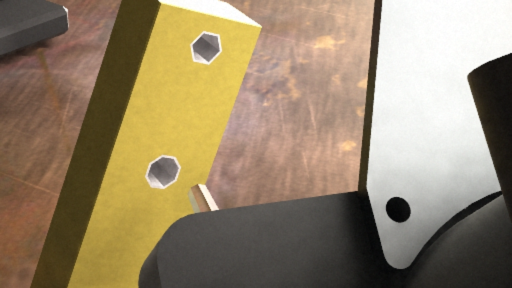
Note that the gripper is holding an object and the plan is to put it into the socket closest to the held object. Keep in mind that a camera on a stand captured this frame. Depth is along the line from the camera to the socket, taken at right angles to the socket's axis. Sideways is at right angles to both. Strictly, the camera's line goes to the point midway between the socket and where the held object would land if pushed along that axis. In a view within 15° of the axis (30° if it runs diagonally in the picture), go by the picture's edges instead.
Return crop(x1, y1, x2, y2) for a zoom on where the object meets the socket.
crop(130, 120, 230, 220)
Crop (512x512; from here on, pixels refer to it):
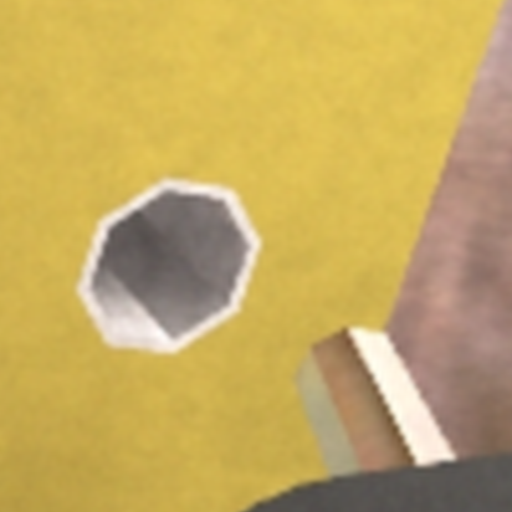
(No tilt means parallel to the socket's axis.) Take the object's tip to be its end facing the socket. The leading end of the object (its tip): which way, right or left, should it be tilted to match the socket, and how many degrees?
Left, 12.6°
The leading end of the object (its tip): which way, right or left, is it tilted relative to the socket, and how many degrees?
Right, 12.6°
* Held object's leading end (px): (346, 369)
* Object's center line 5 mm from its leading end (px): (372, 427)
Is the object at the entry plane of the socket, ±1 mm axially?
No
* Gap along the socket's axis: 17.2 mm
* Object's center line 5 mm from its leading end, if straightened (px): (385, 411)
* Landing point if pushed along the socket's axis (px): (218, 234)
